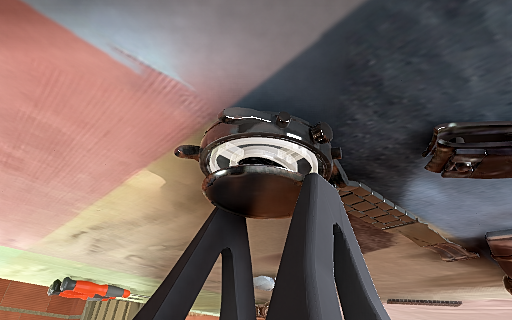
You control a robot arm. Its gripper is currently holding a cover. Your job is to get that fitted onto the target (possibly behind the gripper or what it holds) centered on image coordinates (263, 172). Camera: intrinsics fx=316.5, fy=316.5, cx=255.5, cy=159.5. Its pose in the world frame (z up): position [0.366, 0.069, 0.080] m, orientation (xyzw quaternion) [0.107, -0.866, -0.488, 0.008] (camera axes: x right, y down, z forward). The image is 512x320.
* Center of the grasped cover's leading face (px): (260, 192)
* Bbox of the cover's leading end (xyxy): [203, 162, 320, 214]
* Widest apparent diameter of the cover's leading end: 117 px
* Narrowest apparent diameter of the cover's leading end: 52 px
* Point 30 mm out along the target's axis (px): (254, 264)
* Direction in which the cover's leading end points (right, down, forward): [0.08, -0.85, 0.52]
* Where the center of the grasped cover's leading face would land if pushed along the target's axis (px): (262, 178)
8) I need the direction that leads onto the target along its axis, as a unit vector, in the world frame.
[0.00, 0.00, -1.00]
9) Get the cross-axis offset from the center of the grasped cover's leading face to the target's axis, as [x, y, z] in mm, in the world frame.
[0.5, -3.9, 0.0]
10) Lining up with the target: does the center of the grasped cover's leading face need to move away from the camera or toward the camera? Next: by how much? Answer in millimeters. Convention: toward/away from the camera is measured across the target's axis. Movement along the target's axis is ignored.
Toward, 3.9 mm
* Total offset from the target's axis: 3.9 mm
